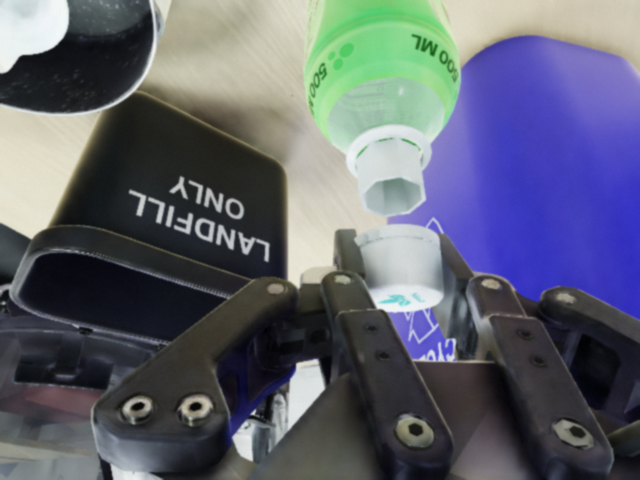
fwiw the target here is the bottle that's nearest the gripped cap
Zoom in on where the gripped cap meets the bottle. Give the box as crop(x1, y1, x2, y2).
crop(290, 130, 490, 330)
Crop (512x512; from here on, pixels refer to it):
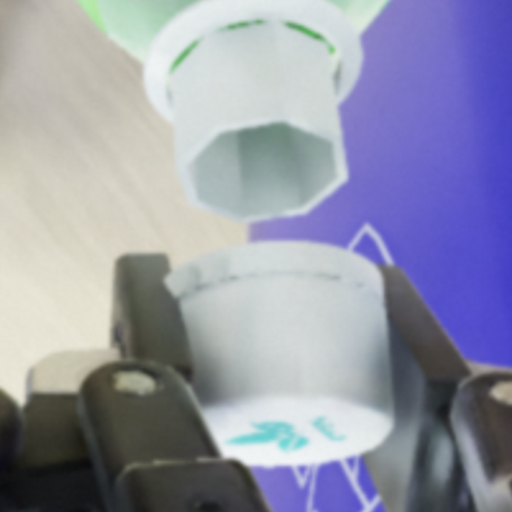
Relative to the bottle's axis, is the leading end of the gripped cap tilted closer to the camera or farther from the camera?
Closer
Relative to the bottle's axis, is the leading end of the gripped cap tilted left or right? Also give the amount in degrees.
1.9° right
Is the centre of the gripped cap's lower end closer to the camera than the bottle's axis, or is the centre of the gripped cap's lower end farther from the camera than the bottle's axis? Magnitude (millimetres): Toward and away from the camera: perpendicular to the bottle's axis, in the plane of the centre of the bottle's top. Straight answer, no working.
4.4 mm farther
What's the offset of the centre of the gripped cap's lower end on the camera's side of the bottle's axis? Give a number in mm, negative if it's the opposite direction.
-4.4
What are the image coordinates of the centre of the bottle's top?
(262, 172)
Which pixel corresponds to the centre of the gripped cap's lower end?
(269, 288)
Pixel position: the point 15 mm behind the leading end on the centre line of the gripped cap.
(275, 393)
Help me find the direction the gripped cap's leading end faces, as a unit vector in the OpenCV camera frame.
[0.01, -0.91, 0.42]
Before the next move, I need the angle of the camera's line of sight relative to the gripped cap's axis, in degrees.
65.8
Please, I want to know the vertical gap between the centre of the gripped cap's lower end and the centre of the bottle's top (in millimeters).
16.4
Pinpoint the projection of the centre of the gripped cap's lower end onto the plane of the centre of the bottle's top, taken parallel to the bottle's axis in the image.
(259, 191)
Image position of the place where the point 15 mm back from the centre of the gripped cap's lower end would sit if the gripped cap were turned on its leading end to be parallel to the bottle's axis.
(278, 386)
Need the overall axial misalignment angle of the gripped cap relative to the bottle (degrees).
8.2
